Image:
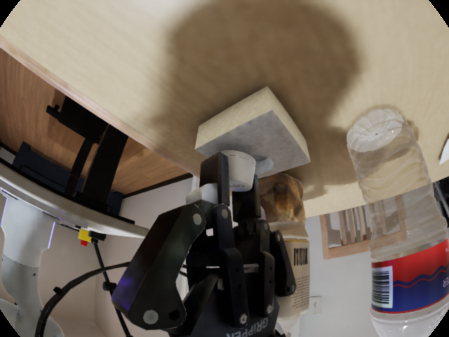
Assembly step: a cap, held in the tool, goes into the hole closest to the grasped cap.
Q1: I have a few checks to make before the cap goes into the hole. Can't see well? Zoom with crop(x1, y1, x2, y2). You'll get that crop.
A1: crop(140, 90, 290, 240)
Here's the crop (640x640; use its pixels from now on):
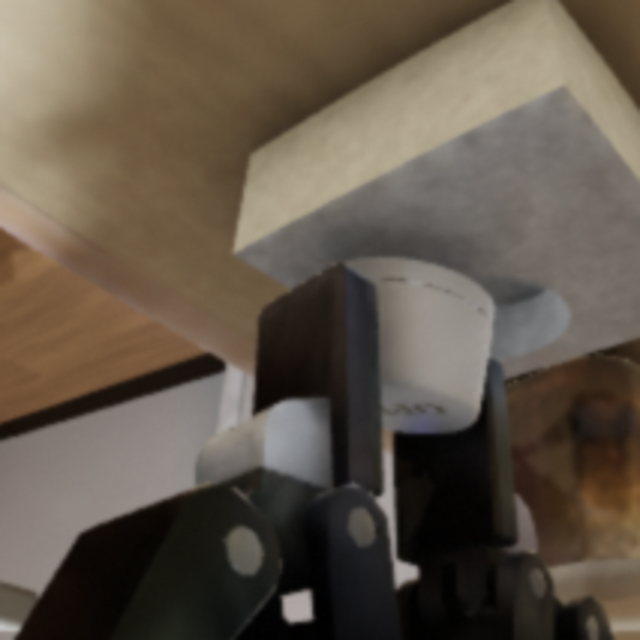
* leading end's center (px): [407, 298]
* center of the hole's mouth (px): [488, 321]
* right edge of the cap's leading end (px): [494, 307]
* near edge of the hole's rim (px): [491, 276]
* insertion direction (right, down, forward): [0.05, -0.87, 0.49]
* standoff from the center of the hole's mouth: 3 mm
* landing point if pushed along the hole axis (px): [407, 284]
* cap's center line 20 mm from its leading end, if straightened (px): [405, 399]
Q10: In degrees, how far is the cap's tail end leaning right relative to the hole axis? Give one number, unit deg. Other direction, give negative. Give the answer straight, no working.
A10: -8
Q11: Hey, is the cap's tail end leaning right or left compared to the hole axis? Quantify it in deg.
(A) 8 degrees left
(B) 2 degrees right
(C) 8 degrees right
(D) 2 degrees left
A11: A
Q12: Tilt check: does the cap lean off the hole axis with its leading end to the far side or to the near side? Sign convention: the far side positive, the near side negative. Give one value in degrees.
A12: -6
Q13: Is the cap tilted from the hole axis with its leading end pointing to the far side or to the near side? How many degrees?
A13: near side, 6 degrees
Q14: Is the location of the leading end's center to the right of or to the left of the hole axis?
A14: left
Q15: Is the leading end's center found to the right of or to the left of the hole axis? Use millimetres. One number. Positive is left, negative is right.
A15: +15
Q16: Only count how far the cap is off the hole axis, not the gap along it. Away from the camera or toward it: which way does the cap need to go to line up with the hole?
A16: away
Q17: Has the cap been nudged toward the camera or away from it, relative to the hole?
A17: Toward it
